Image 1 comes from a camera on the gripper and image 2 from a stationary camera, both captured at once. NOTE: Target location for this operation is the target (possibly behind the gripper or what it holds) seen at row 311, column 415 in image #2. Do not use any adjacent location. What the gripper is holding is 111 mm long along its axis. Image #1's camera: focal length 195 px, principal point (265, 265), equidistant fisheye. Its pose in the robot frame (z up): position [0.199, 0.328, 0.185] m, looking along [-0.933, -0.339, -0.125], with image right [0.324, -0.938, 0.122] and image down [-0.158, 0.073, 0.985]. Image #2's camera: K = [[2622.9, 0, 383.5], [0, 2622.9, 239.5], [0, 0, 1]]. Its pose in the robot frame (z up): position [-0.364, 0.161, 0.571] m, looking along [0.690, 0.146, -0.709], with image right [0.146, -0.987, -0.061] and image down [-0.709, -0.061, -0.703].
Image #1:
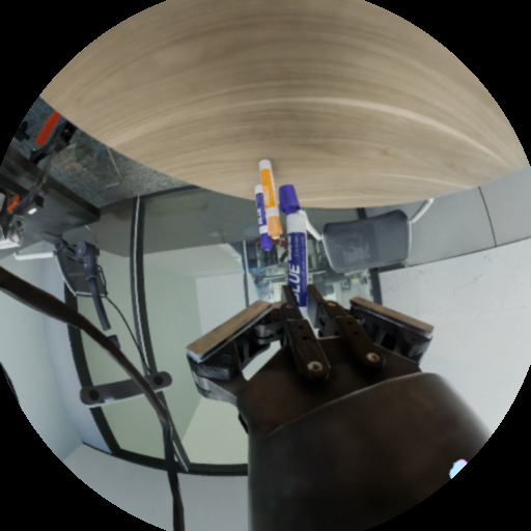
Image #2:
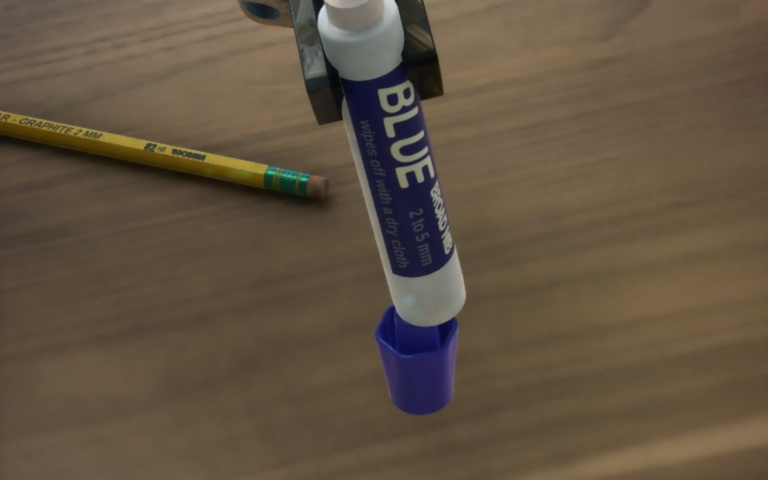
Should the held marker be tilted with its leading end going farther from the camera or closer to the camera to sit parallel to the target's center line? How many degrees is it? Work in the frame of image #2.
Closer, 1°
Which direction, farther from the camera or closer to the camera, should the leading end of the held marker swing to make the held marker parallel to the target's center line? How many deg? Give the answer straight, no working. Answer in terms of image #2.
Closer, 1°
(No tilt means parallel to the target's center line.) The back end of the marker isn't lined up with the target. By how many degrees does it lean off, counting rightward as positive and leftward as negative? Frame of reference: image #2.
-7°
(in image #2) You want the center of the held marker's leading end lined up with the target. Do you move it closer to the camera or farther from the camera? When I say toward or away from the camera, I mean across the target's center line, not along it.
Closer
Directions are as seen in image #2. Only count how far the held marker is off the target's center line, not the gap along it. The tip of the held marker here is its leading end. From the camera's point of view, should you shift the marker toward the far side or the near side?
The near side
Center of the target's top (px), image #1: (291, 215)
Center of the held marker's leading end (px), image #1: (296, 216)
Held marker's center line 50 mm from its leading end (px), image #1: (297, 271)
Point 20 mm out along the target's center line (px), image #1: (294, 235)
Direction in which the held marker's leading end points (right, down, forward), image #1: [0.00, -0.99, 0.13]
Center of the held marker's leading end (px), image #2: (430, 299)
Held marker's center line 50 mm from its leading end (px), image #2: (392, 150)
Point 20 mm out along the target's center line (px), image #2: (410, 252)
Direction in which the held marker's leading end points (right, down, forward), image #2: [0.18, 0.68, 0.71]
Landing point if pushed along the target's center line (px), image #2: (430, 306)
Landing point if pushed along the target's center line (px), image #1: (295, 214)
